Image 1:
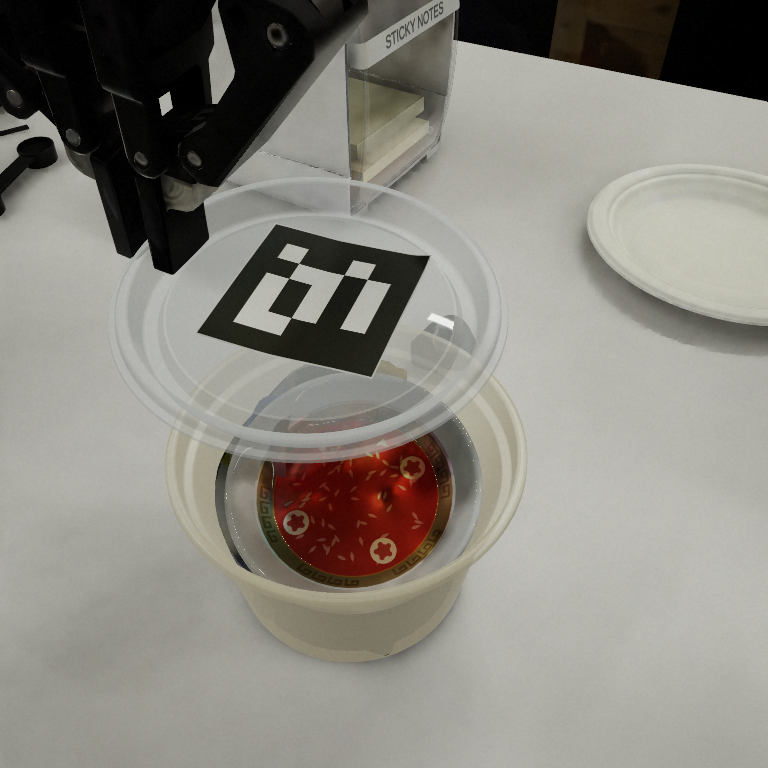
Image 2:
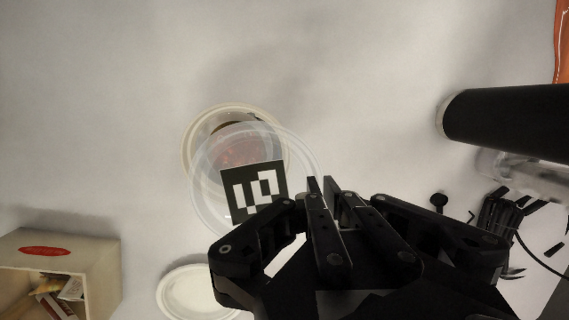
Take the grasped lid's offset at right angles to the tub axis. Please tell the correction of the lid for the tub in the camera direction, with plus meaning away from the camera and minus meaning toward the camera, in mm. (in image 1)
-26.2 mm
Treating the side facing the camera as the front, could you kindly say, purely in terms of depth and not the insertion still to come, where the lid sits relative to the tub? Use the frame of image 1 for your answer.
Behind it
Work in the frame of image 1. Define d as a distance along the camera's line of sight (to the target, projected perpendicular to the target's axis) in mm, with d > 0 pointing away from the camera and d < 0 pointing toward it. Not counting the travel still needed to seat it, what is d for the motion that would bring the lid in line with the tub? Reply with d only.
-26.2
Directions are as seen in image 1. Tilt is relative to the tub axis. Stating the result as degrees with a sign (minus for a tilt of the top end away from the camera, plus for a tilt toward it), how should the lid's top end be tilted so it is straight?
-4°
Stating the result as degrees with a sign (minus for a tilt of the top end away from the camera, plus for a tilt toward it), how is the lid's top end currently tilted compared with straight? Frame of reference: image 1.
+4°
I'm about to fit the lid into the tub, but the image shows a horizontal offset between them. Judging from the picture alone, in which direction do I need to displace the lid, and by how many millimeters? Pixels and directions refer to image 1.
Right, 8.4 mm.
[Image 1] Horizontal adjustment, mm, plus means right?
8.4 mm
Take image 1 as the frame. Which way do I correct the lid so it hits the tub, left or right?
right
